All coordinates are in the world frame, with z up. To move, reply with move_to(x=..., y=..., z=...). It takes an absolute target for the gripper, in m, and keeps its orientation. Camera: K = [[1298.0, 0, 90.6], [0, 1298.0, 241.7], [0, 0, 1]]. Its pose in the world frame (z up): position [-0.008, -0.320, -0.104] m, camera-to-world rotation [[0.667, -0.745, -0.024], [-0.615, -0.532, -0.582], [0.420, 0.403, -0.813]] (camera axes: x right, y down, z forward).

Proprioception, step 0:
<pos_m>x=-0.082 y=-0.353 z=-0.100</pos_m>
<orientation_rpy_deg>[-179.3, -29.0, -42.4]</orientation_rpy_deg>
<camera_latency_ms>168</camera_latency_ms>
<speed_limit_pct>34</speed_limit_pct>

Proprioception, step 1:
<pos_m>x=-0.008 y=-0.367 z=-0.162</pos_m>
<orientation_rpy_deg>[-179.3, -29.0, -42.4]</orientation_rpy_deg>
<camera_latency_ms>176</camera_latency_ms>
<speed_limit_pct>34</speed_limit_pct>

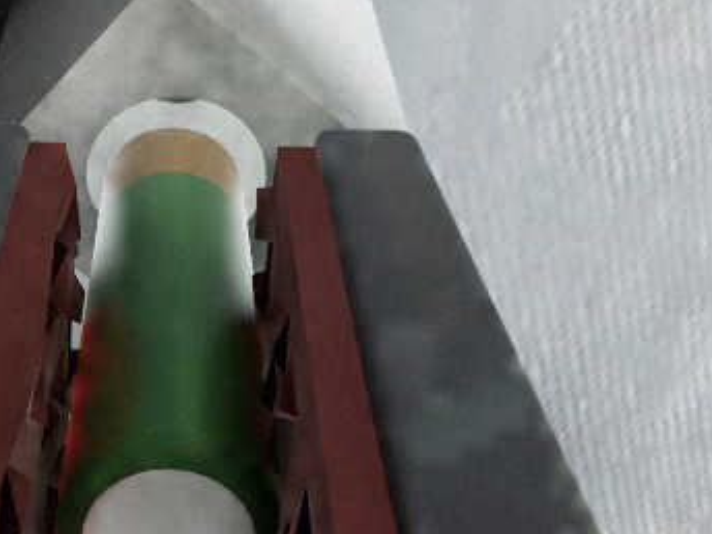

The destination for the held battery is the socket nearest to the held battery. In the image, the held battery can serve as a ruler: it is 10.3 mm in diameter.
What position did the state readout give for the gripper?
x=-0.008 y=-0.367 z=-0.162

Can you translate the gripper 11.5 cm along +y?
move_to(x=-0.008, y=-0.252, z=-0.162)
